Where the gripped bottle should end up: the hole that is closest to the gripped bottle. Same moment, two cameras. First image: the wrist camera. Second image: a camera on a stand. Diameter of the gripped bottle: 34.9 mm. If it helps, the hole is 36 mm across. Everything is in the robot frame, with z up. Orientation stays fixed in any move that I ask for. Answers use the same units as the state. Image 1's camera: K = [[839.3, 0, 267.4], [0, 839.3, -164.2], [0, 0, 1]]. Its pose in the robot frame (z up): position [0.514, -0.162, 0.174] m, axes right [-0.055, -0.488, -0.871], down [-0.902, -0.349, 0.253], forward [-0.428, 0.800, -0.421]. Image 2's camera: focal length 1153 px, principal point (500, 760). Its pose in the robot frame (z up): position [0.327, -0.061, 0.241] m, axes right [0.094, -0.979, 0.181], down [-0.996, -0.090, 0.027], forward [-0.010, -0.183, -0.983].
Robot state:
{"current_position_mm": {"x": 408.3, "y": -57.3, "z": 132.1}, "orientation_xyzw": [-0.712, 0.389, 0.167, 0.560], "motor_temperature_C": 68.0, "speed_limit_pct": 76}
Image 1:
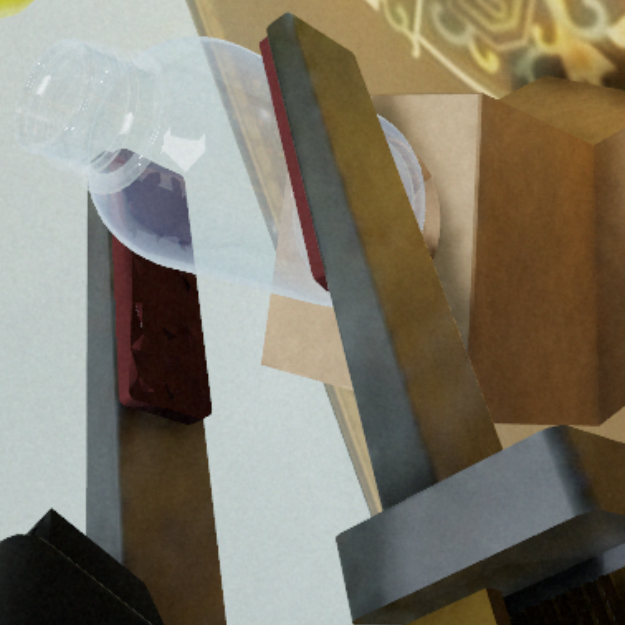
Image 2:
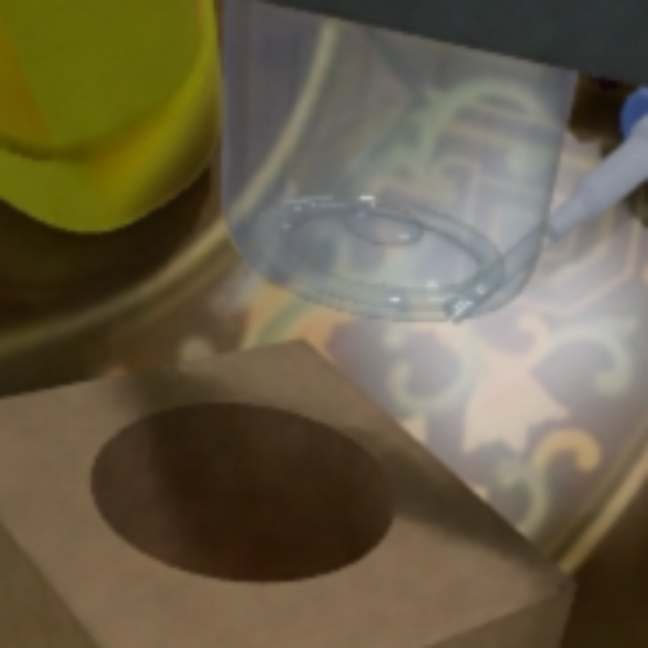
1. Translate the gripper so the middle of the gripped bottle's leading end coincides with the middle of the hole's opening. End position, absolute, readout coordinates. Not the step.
{"x": 383.9, "y": -44.4, "z": 119.1}
